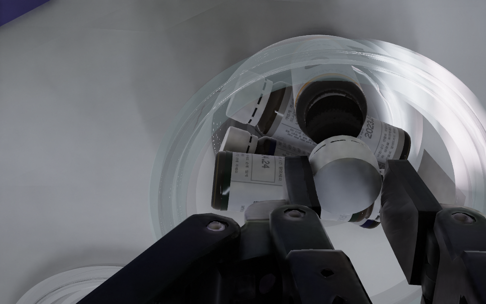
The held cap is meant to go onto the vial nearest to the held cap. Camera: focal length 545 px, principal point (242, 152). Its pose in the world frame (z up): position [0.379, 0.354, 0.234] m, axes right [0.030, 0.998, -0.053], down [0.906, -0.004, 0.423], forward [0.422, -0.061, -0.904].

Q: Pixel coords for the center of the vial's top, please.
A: (334, 122)

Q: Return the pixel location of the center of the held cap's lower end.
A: (340, 163)

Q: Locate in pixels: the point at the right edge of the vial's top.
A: (362, 115)

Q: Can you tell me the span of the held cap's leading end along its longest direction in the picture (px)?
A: 65

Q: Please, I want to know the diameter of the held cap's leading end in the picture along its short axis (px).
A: 54

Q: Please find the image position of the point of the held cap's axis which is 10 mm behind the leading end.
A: (344, 180)

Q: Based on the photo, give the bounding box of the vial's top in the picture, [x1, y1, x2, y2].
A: [305, 95, 362, 148]

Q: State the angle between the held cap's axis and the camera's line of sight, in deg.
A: 34

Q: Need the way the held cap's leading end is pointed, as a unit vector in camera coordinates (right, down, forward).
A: [0.02, -0.52, 0.85]

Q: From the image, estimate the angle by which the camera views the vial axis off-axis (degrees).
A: 23

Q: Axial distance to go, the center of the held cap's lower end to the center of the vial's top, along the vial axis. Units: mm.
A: 5.1 mm

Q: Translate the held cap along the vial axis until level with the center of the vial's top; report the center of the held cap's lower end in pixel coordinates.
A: (338, 156)

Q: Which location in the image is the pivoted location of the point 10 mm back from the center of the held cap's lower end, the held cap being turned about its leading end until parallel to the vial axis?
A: (343, 177)

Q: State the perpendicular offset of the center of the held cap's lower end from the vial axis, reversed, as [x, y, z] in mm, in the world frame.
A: [-11.9, -1.9, 0.0]

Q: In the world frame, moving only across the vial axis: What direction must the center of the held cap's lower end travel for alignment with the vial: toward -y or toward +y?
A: -y

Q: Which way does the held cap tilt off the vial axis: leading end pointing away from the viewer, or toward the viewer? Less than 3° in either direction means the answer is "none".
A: Toward

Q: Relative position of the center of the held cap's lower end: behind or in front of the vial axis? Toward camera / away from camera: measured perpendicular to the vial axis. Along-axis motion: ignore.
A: Behind

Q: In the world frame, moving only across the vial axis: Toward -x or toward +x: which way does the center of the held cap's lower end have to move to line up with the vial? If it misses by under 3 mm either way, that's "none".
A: -x

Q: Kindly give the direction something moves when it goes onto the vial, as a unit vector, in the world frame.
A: [0.00, 0.00, -1.00]

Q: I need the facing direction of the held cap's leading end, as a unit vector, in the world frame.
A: [-0.11, -0.03, -0.99]
